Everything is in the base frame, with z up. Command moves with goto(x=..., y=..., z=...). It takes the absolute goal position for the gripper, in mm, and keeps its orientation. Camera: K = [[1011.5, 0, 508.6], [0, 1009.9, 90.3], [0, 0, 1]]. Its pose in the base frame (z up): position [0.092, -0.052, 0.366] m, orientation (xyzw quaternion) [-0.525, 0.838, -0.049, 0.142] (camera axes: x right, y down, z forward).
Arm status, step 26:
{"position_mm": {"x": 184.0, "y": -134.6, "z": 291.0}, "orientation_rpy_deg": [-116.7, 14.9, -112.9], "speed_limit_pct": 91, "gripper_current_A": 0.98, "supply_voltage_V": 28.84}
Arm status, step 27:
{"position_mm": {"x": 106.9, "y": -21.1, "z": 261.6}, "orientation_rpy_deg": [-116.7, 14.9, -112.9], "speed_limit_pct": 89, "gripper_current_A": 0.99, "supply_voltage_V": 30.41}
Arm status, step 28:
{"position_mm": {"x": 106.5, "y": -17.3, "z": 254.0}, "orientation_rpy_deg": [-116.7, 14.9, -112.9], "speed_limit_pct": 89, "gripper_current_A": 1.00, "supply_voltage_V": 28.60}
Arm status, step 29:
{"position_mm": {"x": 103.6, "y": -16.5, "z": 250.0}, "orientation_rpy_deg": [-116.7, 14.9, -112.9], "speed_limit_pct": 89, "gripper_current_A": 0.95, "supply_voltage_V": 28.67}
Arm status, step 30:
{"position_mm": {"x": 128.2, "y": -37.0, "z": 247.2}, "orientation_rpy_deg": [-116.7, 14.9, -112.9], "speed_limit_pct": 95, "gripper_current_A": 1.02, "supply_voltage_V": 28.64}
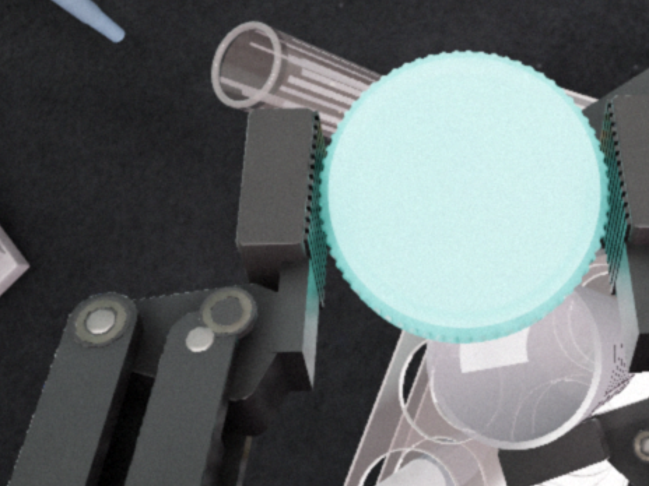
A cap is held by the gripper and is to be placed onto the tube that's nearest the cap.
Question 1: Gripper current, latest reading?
1.02 A

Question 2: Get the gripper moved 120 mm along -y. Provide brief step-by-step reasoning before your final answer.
Now at {"x": 128.2, "y": -37.0, "z": 247.2}
Move by {"x": 0.0, "y": -120.0, "z": 0.0}
x: 128.2 + 0.0 = 128.2
y: -37.0 - 120.0 = -157.0
z: 247.2 + 0.0 = 247.2
=> goto(x=128.2, y=-157.0, z=247.2)
